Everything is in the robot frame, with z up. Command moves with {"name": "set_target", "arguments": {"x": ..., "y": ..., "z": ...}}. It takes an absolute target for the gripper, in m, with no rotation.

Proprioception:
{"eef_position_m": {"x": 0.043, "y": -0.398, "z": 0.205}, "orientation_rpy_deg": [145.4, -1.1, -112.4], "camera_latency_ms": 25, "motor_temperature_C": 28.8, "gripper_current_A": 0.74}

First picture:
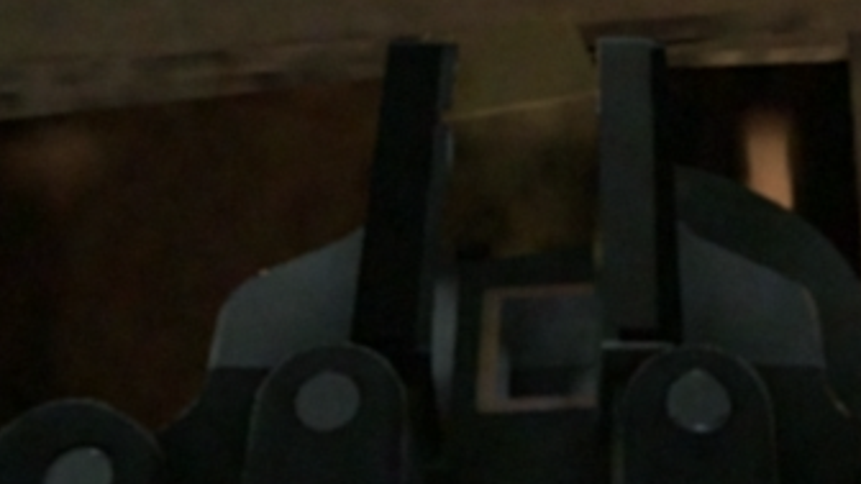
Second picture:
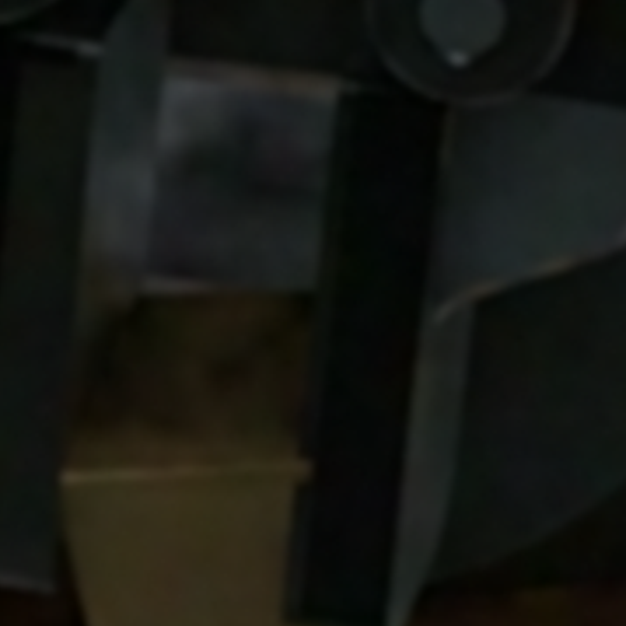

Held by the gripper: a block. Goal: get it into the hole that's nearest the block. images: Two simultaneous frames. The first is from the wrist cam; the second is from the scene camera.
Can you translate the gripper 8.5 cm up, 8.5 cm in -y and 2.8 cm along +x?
{"name": "set_target", "arguments": {"x": 0.071, "y": -0.483, "z": 0.290}}

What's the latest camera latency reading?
25 ms
